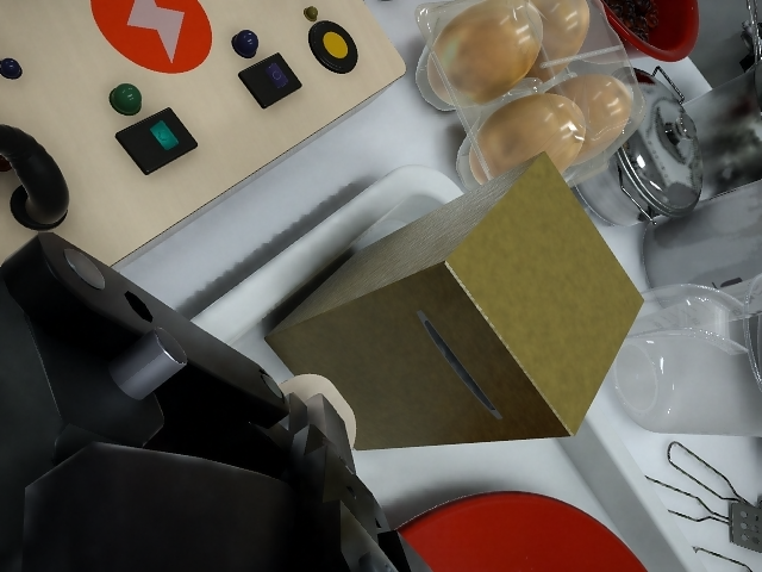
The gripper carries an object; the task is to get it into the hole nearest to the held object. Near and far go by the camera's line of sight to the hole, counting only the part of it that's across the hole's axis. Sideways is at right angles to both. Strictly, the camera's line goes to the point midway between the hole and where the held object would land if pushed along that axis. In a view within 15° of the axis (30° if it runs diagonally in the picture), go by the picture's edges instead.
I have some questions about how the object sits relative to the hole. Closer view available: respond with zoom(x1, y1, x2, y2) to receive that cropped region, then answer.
zoom(260, 180, 570, 490)
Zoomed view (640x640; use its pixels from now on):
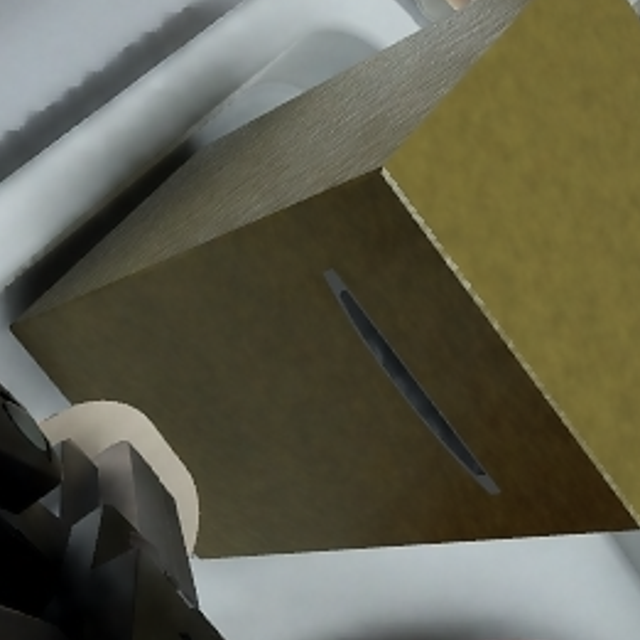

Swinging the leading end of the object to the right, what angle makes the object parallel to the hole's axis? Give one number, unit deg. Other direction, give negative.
-4

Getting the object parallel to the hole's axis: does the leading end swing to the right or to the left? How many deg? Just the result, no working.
4° left

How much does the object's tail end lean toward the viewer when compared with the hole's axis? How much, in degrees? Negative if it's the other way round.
-4

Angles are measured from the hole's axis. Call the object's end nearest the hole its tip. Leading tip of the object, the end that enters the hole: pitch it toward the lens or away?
Away

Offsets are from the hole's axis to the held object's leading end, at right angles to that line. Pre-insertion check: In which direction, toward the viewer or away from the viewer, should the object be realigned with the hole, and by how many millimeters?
Toward the viewer, 20.6 mm

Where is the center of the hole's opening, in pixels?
(408, 385)

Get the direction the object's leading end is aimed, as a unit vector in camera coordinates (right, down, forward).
[0.63, -0.57, 0.53]

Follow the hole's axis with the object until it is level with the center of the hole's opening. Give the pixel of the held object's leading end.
(244, 356)
